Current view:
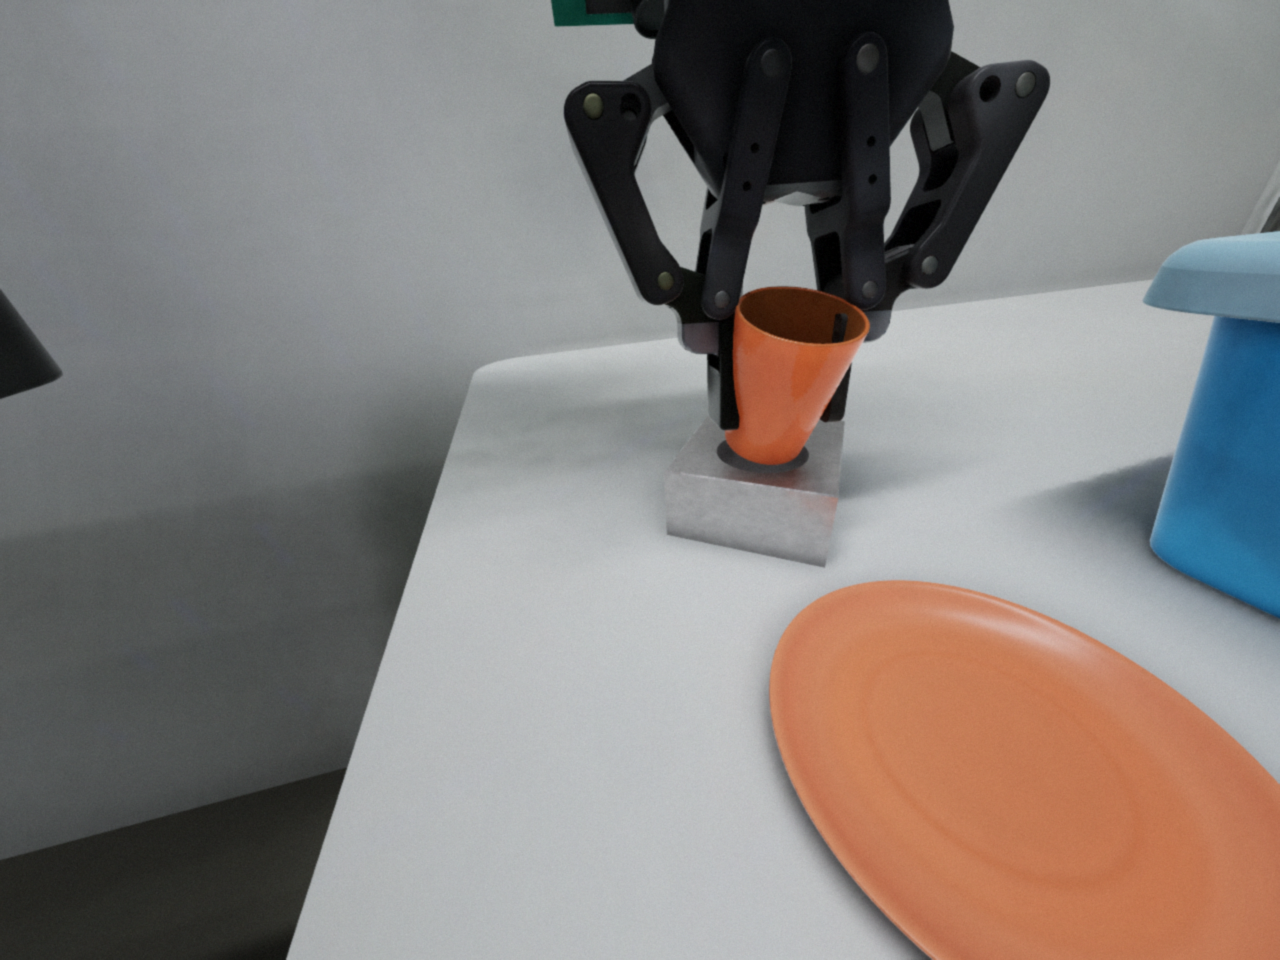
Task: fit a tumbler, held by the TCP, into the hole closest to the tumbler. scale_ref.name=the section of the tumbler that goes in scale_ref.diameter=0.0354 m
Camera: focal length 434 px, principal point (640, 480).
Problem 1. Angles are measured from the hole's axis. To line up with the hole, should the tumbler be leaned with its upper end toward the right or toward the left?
Its upper end should be leaned toward the left.
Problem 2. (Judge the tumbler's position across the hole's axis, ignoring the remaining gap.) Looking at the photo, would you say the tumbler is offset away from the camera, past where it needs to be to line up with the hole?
No
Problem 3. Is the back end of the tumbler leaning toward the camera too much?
Yes
